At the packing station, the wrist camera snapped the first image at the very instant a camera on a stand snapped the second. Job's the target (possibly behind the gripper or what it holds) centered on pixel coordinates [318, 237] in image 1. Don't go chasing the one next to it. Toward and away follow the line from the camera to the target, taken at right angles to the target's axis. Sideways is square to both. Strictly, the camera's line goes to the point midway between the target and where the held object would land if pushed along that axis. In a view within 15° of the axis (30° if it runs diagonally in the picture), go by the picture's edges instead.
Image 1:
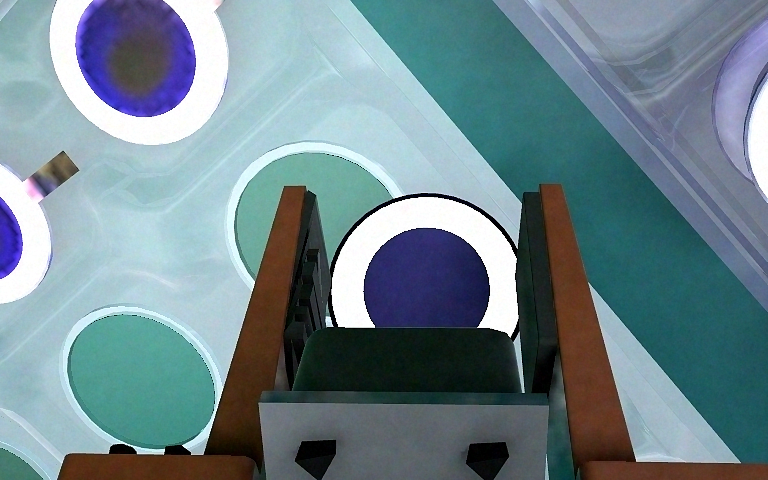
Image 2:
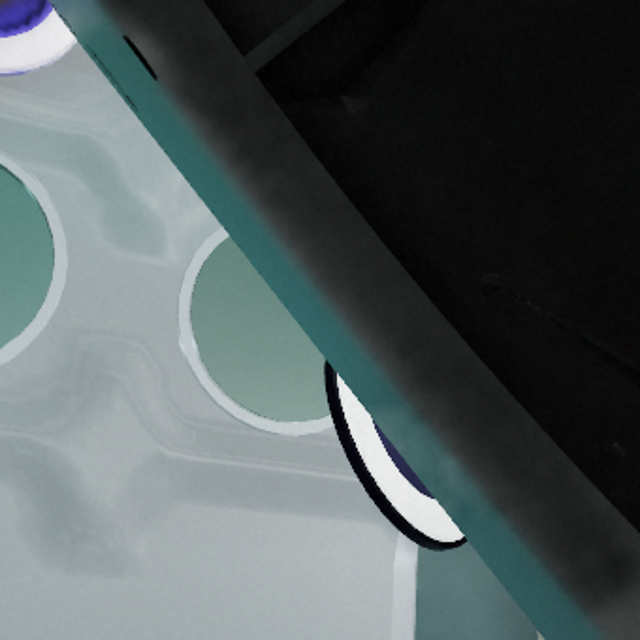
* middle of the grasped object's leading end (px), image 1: (426, 290)
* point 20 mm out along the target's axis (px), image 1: (296, 272)
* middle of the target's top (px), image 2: (290, 318)
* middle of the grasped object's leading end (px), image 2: (400, 432)
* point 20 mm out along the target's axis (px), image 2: (333, 294)
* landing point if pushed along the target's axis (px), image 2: (361, 437)
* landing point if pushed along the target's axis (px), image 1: (434, 263)

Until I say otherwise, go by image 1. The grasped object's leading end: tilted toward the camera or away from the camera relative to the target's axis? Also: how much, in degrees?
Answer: 34° away

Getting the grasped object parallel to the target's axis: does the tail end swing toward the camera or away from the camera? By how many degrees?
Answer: 34° away

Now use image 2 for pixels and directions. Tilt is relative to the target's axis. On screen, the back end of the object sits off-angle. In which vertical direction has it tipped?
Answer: Up

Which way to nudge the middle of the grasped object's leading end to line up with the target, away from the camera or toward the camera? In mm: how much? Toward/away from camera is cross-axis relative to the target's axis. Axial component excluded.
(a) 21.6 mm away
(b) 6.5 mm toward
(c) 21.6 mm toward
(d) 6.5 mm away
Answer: b

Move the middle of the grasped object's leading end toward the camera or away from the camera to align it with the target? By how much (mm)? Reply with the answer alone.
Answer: 6.5 mm toward
